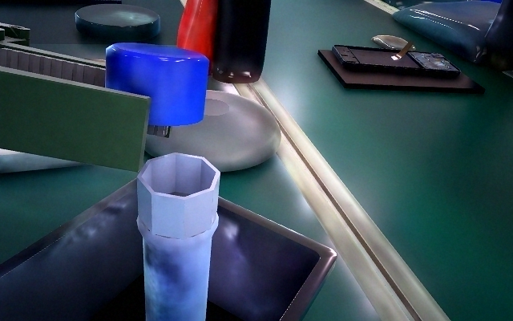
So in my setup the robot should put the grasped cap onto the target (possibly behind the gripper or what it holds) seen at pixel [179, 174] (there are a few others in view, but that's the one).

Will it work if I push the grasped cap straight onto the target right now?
Not yet. Tilt the grasped cap's back end 4° left and 13° to the near side, pivoting on its lower end. Move the grasped cap 8.4 mm right and 14.8 mm to the near side. Then slide it straight on.
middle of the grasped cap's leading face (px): [155, 111]
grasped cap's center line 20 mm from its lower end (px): [159, 54]
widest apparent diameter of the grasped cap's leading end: 100 px
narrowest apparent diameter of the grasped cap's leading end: 24 px
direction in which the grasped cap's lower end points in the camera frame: [-0.14, 0.93, 0.33]
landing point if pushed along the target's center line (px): [155, 151]
